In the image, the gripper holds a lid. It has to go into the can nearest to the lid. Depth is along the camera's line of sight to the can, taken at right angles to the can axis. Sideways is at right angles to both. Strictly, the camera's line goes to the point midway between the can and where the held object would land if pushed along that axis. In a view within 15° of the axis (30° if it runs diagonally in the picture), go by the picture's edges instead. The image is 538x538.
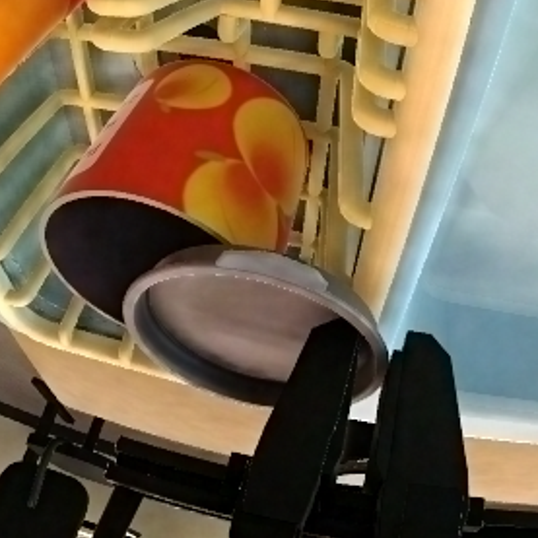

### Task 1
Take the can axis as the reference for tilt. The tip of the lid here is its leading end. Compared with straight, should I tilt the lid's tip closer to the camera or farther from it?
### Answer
Closer to the camera.
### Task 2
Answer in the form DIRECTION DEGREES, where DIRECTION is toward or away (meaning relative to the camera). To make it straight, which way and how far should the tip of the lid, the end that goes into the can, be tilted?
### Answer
toward 2
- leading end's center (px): (259, 324)
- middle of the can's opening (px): (149, 281)
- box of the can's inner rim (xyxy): [45, 195, 264, 344]
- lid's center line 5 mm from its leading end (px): (254, 341)
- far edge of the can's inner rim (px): (141, 331)
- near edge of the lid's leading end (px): (297, 257)
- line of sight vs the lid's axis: 59°
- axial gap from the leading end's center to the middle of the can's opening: 2.4 mm
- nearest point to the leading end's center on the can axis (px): (146, 288)
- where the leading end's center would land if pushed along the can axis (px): (261, 316)
